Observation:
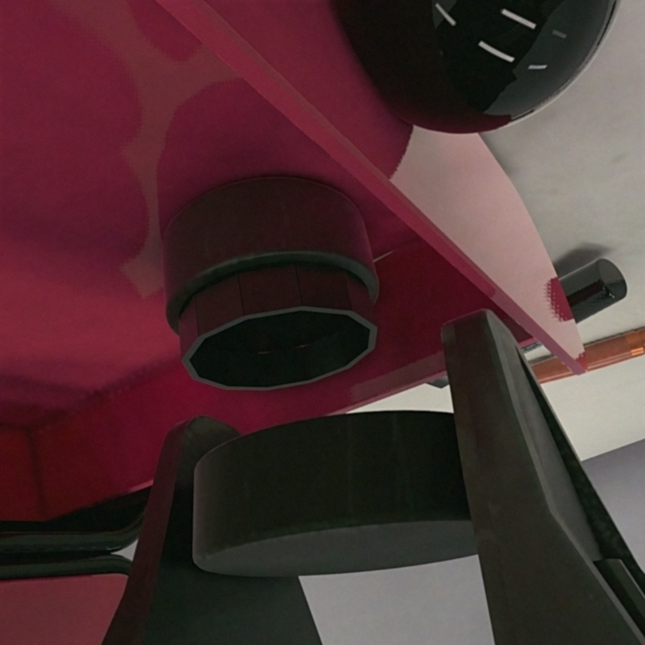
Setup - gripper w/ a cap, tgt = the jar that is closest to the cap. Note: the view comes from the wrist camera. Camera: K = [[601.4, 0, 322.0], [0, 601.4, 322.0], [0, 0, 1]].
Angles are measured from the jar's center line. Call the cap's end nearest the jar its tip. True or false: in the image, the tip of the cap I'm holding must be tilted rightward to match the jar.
False
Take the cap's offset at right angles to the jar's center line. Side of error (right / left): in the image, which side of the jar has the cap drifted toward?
Right
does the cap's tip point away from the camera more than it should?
yes
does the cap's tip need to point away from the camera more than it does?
no
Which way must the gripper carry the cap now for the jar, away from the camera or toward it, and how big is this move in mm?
Away from the camera, 25 mm.
